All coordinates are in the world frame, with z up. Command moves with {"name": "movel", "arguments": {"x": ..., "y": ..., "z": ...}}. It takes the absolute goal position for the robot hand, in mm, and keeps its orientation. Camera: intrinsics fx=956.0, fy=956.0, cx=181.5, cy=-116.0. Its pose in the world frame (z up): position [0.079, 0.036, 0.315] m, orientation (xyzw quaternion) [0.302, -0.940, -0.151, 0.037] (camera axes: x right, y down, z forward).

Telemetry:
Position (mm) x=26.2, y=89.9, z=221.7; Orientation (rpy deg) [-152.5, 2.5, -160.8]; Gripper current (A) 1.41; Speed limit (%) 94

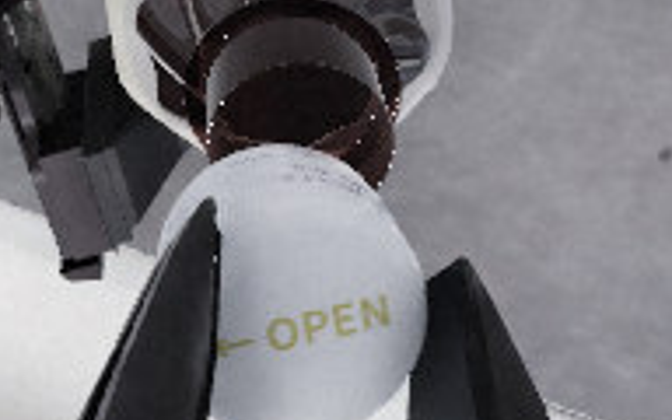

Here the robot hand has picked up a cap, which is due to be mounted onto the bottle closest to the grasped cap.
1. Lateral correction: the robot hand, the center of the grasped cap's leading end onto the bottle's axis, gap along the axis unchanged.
{"name": "movel", "arguments": {"x": 30.0, "y": 78.6, "z": 221.7}}
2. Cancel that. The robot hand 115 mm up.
{"name": "movel", "arguments": {"x": 26.2, "y": 89.9, "z": 336.7}}
